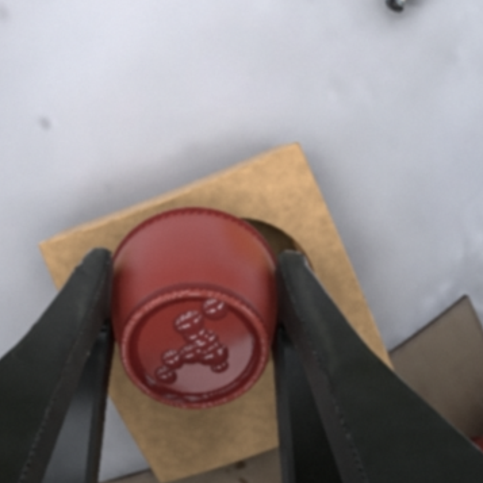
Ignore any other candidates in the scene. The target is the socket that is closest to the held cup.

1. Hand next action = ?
Swing the held cup's rear end 6 degrees toward the camera, pivoting on its leading end. Move the held cup 8.6 mm right and 6.1 mm away from the camera. Then guide it straight in.
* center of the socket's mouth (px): [234, 297]
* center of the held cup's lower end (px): [193, 286]
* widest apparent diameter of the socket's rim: 169 px
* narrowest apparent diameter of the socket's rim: 152 px
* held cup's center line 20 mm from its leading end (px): [194, 324]
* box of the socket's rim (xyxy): [149, 217, 316, 370]
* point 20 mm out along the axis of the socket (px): [243, 324]
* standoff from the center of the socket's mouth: 5.4 mm
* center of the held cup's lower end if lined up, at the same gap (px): [236, 304]
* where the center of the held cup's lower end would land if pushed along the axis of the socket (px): [193, 280]
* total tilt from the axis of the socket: 7 degrees
